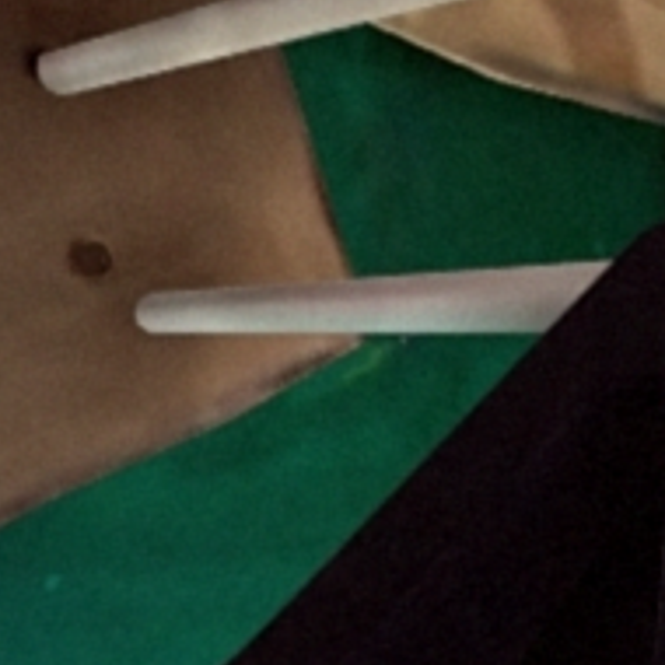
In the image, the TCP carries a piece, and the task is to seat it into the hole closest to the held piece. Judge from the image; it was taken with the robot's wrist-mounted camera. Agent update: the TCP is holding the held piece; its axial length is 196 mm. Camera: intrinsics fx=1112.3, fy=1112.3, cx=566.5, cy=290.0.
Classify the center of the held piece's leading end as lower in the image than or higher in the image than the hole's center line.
lower
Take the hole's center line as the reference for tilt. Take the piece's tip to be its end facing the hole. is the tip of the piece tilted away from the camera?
yes
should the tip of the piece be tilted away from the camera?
no
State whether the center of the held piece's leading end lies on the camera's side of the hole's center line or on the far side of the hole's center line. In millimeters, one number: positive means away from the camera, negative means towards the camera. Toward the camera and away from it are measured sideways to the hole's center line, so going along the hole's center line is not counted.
6.3
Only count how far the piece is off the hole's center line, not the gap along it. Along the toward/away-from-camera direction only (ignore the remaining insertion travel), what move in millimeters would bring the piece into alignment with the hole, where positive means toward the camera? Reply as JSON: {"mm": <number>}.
{"mm": 6.3}
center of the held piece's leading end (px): [153, 312]
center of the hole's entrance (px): [93, 259]
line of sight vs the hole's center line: 22.2 deg
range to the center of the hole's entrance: 14.7 cm
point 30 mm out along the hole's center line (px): [213, 258]
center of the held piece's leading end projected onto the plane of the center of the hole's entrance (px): [142, 311]
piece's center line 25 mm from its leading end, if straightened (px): [257, 319]
